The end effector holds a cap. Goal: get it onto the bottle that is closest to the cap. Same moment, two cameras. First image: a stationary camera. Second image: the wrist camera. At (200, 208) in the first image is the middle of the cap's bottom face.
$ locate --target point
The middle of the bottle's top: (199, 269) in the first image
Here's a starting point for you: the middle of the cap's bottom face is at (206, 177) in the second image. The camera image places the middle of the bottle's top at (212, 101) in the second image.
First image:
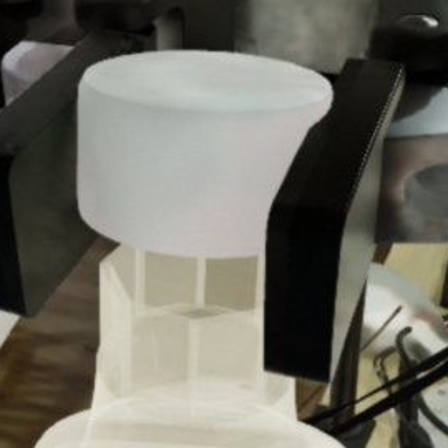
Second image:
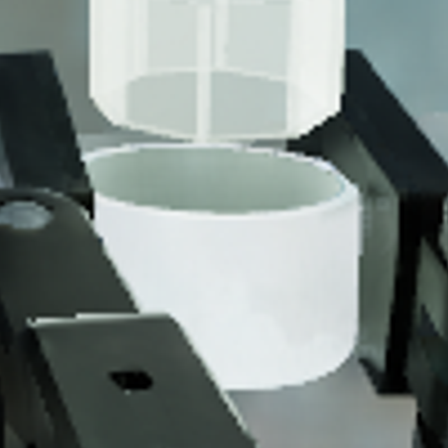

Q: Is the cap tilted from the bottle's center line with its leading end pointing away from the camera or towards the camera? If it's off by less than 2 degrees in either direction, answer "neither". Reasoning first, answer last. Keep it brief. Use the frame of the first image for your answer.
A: Leading end at (200, 208)
10 mm back along its center line: (204, 131)
If it were straight, that would be at (202, 134)
The difference has a component of 3.9 px away from the camera
At about 3.31 px/mm, that's 3.9 / 3.31 = 1.2 mm
Its tail end leans asin(1.2 / 10) = 7° that way, so its leading end points towards the camera
Answer: Towards
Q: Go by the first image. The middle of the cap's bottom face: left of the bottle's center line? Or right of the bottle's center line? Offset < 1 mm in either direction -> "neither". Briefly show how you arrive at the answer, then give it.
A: Leading end at (200, 208), bottle at (199, 269)
Gap along the axis ≈ 7.4 mm
Pushed straight on, it lands at (198, 259)
Its miss has a component of 1.2 px left
Scale that way ≈ 7.92 px/mm
Offset = 1.2 / 7.92 = 0.2 mm
Answer: neither
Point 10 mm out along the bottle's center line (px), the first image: (201, 198)
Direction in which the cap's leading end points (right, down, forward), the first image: [-0.03, 0.94, 0.34]
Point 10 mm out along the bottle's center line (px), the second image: (209, 193)
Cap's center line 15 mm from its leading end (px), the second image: (203, 319)
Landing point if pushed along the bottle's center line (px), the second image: (208, 108)
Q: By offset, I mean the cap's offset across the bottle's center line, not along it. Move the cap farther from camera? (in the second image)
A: Yes
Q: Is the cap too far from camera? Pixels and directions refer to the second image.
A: No
